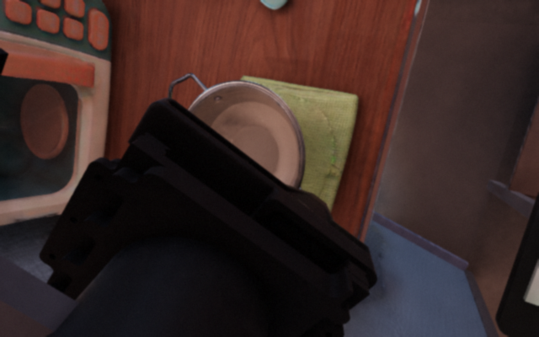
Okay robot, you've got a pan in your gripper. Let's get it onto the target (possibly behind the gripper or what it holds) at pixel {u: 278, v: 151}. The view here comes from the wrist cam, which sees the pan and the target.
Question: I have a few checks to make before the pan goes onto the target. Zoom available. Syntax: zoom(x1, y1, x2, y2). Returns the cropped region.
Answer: zoom(150, 10, 400, 260)
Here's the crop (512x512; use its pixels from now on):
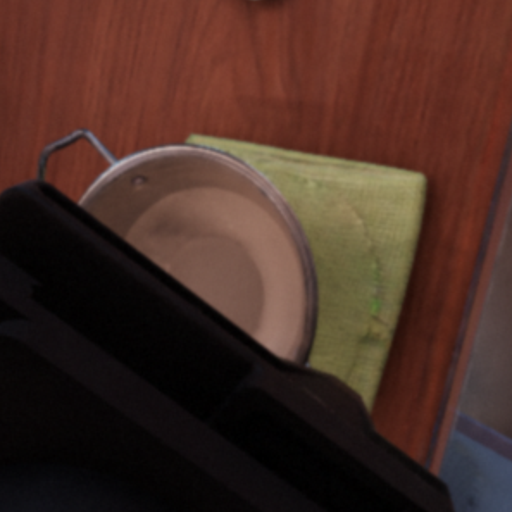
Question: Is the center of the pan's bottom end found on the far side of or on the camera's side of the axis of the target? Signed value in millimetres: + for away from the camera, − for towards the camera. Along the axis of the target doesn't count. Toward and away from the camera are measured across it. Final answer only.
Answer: 6.8
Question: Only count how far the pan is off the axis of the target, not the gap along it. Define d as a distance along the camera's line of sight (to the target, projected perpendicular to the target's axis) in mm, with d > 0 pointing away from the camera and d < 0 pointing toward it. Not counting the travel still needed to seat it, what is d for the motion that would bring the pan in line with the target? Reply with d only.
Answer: -6.8
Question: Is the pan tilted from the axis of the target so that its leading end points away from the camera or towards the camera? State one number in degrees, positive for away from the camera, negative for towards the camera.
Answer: 1
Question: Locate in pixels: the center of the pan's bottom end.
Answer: [213, 293]
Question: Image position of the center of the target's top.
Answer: [263, 290]
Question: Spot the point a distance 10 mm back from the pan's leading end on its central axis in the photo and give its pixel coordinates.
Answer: [200, 295]
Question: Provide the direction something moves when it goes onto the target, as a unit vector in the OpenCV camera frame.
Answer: [0.43, -0.09, 0.90]
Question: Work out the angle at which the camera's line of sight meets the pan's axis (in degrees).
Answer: 28
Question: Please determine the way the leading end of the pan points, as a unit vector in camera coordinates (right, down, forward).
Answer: [0.42, -0.09, 0.90]
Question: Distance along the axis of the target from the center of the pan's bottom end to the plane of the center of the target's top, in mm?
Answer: 30.0 mm
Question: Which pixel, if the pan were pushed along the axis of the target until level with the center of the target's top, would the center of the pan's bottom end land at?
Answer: [248, 290]
